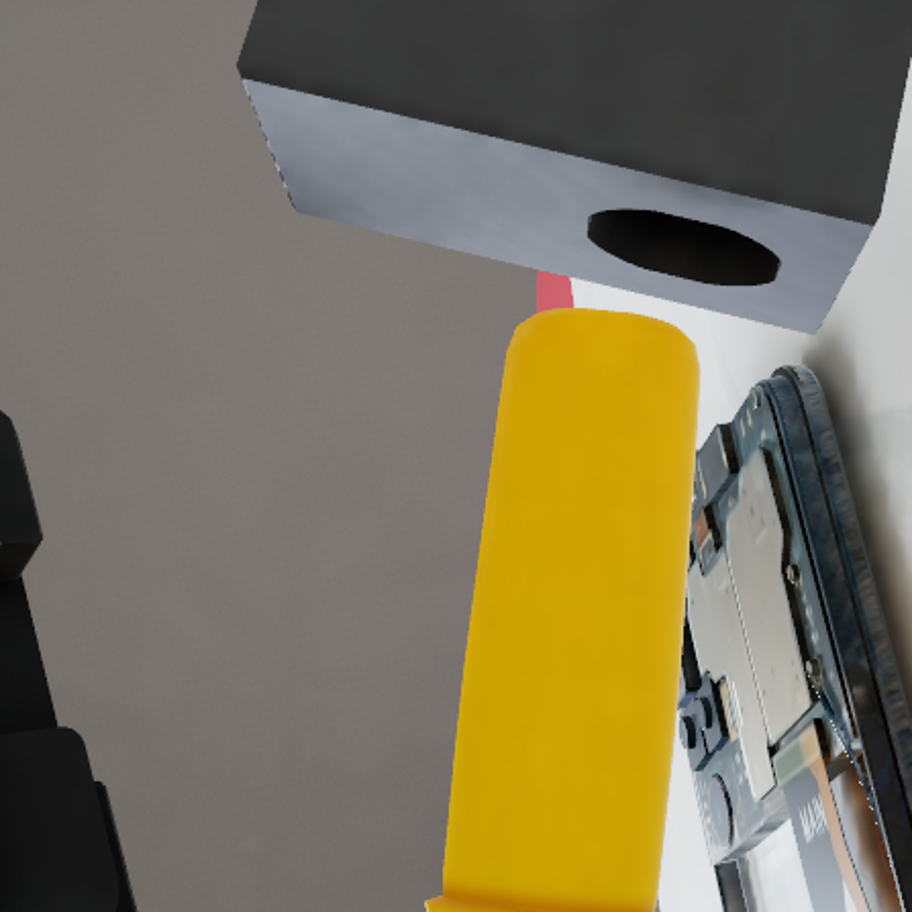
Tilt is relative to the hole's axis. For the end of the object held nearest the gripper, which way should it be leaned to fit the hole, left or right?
left

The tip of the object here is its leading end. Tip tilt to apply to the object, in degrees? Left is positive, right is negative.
-8°

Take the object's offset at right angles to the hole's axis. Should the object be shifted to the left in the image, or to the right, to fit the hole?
It should be shifted to the right.

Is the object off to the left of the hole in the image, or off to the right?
It's off to the left.

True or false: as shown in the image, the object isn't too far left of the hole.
False

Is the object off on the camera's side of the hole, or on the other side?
the camera's side

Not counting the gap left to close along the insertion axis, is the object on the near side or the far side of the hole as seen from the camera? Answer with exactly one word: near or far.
near
